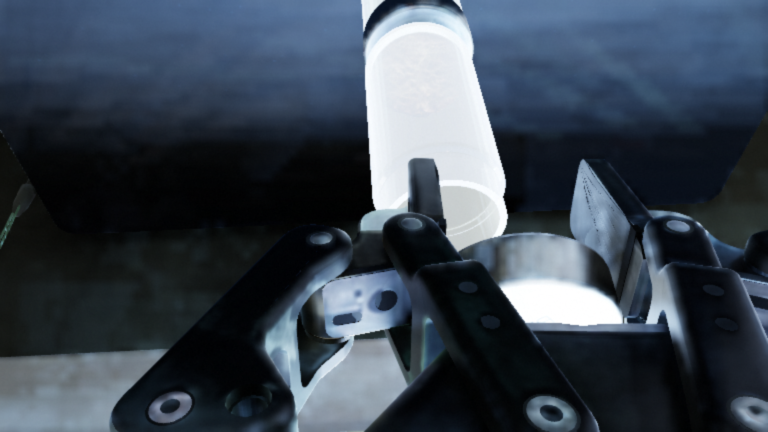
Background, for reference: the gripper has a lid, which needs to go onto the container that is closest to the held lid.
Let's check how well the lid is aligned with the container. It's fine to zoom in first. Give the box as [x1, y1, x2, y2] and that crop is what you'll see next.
[330, 22, 740, 432]
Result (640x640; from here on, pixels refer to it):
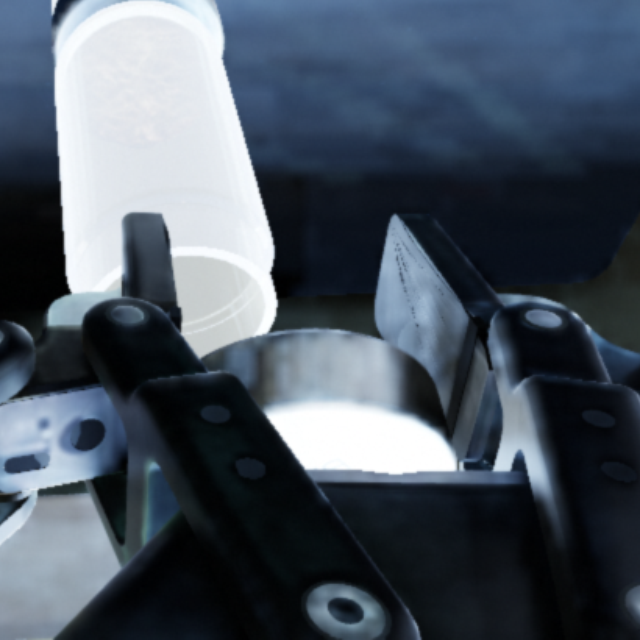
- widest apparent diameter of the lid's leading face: 285 px
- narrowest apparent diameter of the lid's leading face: 160 px
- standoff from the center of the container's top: 36.0 mm
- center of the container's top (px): (178, 318)
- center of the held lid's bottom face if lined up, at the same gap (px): (204, 474)
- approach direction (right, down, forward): [-0.05, -0.73, 0.69]
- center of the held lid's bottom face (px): (292, 417)
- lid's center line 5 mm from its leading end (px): (296, 443)

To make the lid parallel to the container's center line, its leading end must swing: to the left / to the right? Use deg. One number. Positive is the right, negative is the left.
-4

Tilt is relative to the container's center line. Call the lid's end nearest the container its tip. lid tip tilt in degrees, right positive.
4

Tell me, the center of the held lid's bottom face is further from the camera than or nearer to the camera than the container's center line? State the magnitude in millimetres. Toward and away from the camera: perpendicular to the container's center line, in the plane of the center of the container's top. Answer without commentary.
nearer, 12.0 mm

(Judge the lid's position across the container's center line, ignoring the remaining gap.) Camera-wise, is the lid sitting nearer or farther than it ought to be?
nearer
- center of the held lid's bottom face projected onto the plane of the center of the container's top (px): (252, 258)
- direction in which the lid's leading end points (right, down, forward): [0.02, -0.74, 0.67]
